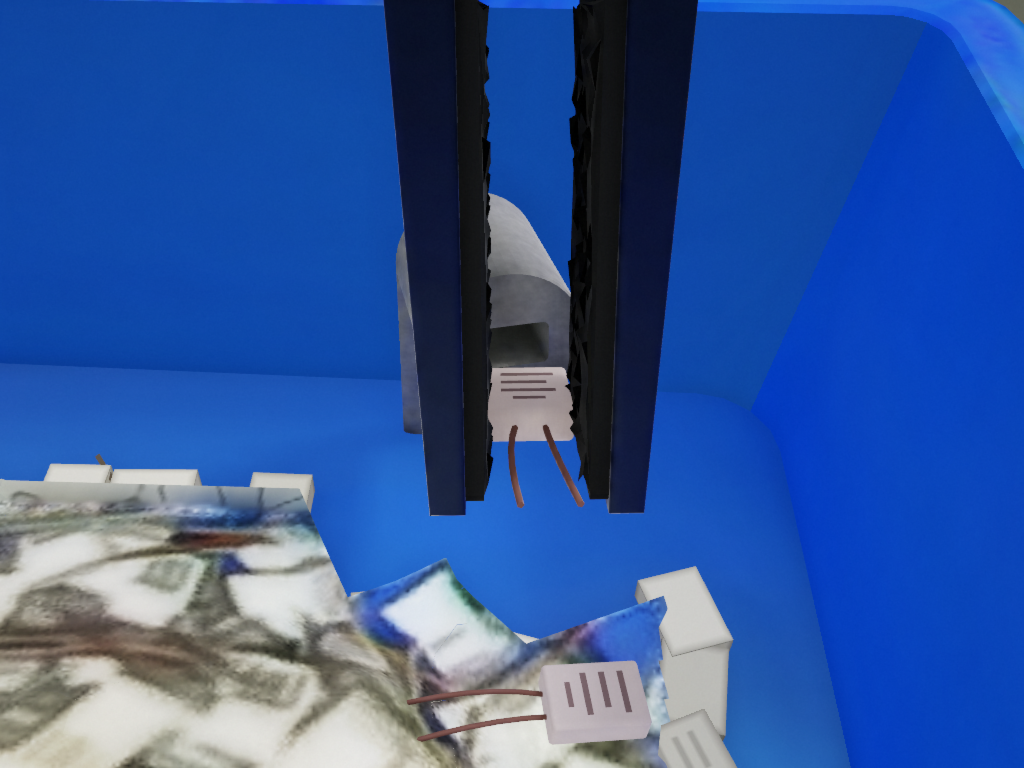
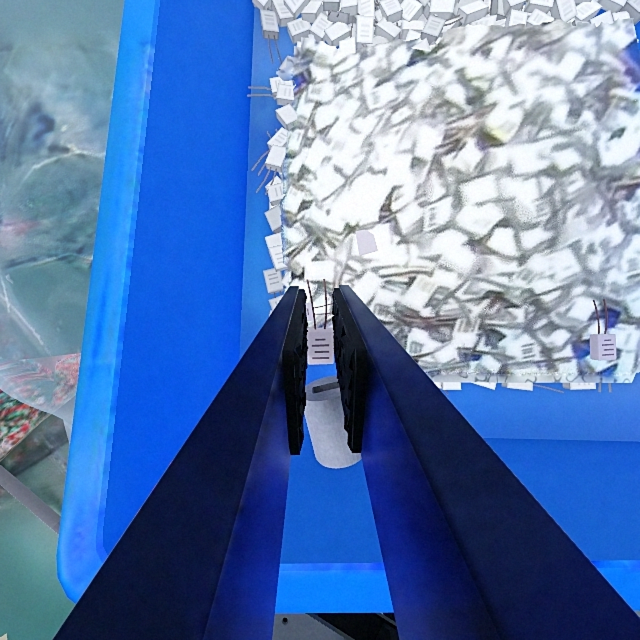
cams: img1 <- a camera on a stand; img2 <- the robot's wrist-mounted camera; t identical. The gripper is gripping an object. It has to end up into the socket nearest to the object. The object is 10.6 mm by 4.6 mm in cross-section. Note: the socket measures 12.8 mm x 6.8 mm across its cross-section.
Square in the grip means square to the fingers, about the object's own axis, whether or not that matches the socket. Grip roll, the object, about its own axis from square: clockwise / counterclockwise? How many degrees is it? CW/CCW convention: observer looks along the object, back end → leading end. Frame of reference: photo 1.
0 degrees

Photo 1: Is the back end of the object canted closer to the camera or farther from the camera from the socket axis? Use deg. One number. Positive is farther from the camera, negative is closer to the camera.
-17

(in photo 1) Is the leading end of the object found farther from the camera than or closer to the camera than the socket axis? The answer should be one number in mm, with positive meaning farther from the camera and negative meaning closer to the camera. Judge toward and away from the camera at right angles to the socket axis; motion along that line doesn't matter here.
-2

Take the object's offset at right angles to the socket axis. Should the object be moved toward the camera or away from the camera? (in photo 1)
away from the camera

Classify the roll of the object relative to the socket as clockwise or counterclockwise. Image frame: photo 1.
clockwise

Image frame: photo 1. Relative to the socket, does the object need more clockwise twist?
No.

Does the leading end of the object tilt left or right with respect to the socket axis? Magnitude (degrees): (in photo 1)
right, 6 degrees

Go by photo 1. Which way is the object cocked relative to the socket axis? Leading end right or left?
right
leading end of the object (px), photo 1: [525, 382]
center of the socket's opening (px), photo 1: [505, 346]
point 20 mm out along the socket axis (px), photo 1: [541, 427]
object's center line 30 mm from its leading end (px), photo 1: [536, 483]
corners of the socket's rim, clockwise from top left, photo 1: [461, 332], [549, 320], [548, 361], [463, 372]
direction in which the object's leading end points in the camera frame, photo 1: [-0.02, -0.35, 0.93]
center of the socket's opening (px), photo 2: [326, 387]
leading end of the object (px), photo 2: [320, 362]
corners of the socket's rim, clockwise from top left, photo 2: [312, 387], [340, 380], [342, 386], [312, 394]
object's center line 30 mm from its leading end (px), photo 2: [319, 290]
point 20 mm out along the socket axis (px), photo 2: [316, 342]
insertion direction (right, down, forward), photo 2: [0.23, 0.97, 0.13]
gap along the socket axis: 12 mm
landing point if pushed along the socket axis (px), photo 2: [327, 388]
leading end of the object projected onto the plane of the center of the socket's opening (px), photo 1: [505, 337]

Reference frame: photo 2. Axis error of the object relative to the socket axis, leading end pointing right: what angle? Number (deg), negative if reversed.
-11

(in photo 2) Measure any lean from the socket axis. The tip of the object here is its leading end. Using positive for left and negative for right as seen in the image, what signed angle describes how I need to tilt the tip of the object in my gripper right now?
-11°
